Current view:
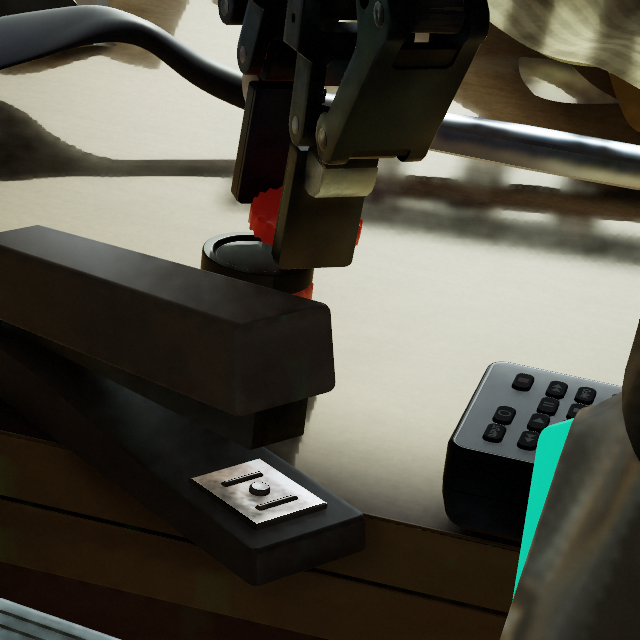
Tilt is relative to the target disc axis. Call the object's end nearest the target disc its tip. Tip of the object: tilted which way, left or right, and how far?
3° to the left
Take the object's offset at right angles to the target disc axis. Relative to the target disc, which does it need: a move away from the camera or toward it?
toward
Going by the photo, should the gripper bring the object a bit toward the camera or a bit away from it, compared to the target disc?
A bit toward the camera, 5.5 mm.
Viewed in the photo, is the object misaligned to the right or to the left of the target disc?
Right
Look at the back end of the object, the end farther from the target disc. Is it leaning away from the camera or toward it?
Toward it
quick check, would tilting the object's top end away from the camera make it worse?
no
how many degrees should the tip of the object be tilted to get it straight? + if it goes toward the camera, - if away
+6°
